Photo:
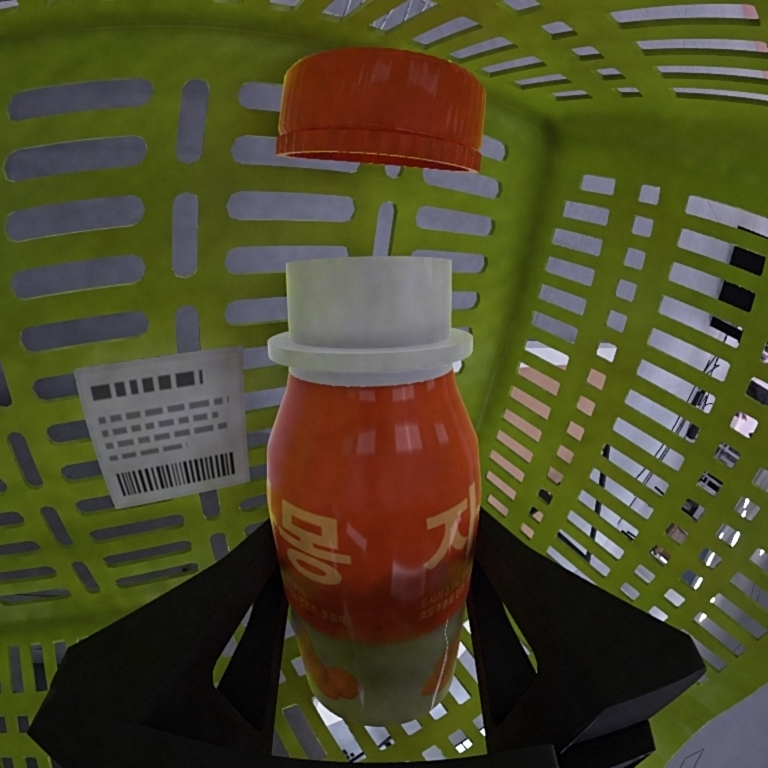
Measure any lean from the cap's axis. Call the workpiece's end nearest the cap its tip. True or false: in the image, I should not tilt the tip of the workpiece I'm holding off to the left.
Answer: True

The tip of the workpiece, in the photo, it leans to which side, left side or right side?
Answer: left

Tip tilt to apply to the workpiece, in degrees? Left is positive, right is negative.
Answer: -6°

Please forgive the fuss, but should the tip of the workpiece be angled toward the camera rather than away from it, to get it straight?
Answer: Yes
